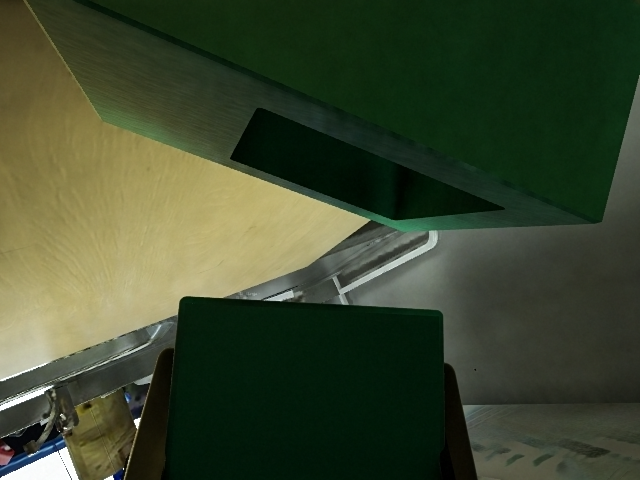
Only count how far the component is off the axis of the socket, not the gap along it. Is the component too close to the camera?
No.
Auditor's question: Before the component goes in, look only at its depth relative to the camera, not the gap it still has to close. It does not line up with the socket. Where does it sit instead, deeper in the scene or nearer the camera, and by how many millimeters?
Deeper in the scene, 5 mm
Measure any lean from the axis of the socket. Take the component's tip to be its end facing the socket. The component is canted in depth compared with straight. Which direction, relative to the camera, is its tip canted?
Away from the camera
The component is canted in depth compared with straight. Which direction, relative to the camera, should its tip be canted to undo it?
Toward the camera
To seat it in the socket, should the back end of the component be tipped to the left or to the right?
left
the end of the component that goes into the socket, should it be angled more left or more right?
right
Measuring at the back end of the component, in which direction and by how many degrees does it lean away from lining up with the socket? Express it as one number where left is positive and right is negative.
-14°
